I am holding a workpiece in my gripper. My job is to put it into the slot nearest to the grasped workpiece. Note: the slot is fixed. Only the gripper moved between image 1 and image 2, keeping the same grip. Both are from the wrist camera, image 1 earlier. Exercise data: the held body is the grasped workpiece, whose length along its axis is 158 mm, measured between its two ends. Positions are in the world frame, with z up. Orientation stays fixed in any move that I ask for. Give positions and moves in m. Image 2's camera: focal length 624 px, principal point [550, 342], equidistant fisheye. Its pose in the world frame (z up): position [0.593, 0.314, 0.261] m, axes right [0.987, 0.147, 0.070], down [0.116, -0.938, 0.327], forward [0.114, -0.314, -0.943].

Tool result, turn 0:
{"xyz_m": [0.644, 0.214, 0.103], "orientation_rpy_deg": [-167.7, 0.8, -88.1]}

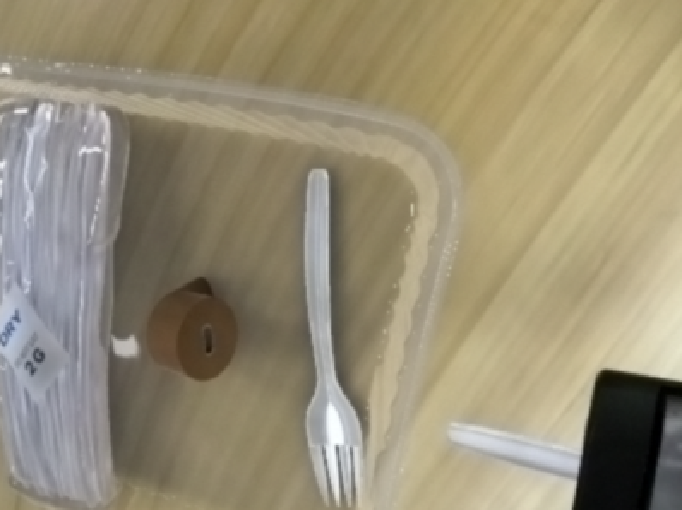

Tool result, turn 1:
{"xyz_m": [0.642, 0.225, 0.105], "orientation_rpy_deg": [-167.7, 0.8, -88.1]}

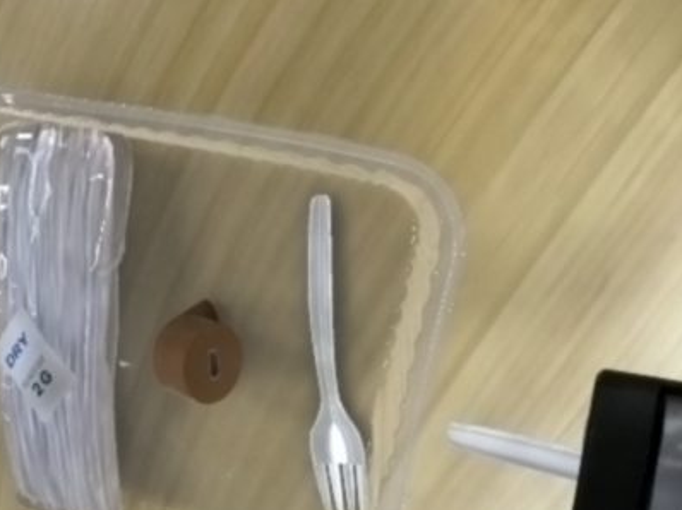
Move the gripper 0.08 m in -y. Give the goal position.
[0.642, 0.145, 0.105]
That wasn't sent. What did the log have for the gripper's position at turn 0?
[0.644, 0.214, 0.103]
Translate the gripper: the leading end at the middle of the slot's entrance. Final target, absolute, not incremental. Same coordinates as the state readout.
[0.540, 0.216, 0.057]
